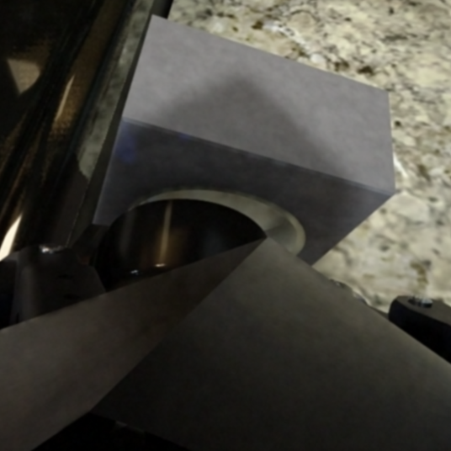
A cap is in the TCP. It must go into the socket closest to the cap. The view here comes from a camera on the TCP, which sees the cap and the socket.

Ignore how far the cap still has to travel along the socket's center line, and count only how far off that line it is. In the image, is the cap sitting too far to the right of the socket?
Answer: No
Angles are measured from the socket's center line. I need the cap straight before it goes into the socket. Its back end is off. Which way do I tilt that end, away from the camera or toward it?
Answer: Away from the camera.
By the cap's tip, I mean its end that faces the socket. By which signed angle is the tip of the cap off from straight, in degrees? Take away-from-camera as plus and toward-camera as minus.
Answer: +8°
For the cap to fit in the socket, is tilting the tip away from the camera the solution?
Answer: No
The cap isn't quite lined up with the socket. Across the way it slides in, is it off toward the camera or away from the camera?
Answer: toward
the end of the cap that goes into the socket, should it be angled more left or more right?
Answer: right
